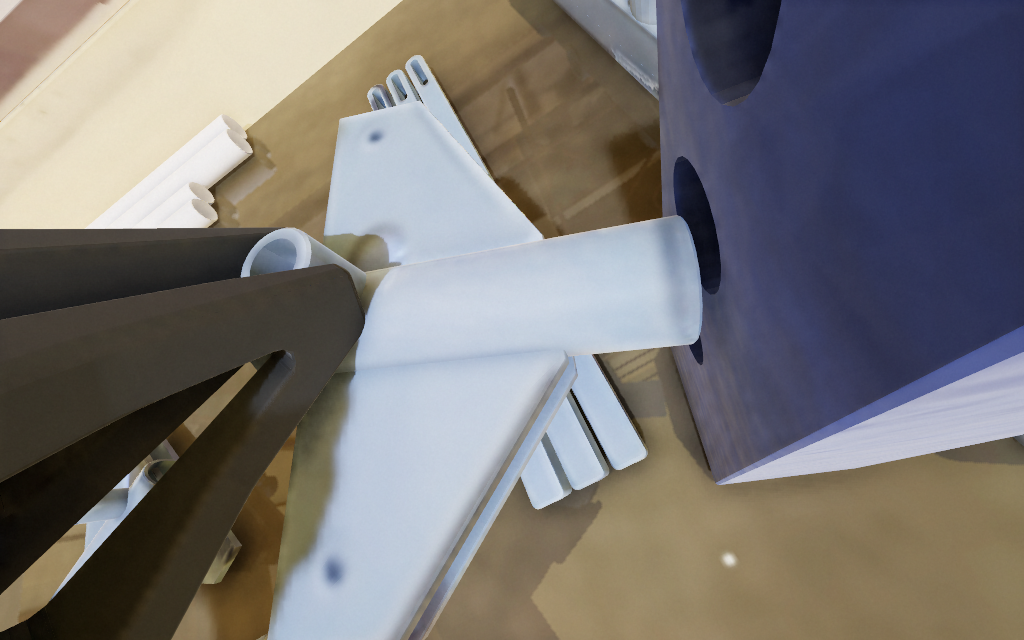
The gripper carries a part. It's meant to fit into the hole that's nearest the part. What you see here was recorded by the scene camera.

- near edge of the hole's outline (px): x=713, y=216

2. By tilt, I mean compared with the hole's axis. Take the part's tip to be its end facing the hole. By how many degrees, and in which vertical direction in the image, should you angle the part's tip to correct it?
7.4° up

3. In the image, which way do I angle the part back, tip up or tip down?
Tip up
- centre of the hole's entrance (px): x=694, y=227
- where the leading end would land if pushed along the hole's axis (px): x=705, y=274
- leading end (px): x=686, y=279
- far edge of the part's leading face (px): x=674, y=279
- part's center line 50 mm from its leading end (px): x=433, y=316

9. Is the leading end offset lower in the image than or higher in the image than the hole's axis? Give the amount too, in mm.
lower, 8.4 mm

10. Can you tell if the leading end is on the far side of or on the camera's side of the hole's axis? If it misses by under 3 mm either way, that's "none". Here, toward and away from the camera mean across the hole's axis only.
none
